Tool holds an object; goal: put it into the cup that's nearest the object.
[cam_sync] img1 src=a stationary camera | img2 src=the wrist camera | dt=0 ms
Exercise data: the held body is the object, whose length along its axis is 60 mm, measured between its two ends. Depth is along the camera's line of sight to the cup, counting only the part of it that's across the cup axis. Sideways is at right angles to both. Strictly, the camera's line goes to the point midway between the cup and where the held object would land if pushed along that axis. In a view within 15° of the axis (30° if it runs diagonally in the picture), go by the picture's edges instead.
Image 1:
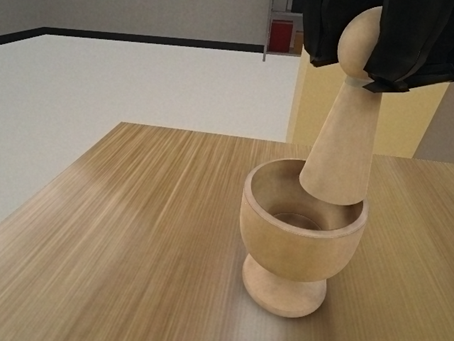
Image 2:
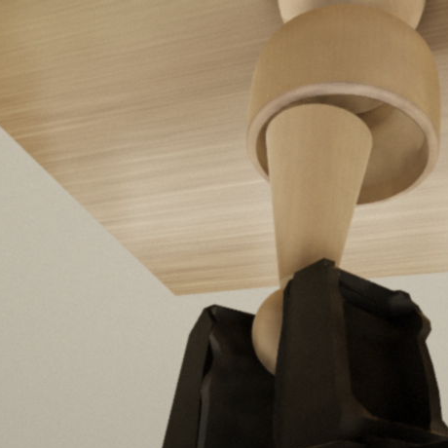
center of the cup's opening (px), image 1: [305, 190]
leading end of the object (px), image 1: [331, 184]
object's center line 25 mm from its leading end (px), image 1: [350, 125]
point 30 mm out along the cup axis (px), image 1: [323, 119]
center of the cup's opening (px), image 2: [341, 154]
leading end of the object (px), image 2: [319, 139]
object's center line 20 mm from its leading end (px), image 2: [312, 210]
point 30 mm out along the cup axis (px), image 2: [335, 259]
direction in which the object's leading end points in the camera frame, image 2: [0.08, -0.88, 0.47]
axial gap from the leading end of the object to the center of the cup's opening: 2.8 mm
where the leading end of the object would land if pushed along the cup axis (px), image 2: [319, 130]
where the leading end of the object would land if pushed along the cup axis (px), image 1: [329, 189]
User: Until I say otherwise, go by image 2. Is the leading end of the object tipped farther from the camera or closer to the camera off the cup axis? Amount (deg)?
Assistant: 0.5 degrees closer
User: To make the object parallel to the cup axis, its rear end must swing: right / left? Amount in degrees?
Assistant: 0.3 degrees right
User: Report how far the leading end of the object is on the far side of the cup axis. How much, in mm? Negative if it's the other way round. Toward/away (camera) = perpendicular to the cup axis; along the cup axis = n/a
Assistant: -8.3
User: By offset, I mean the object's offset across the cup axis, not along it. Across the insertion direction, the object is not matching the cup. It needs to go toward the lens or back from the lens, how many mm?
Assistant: Back from the lens, 8.3 mm.
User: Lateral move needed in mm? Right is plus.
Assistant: 5.7 mm
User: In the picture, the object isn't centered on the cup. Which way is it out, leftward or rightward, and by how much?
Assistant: Leftward, 5.7 mm
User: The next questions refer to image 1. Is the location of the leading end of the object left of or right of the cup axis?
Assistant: right
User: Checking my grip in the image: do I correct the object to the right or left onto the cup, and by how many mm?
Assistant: Left, 8.8 mm
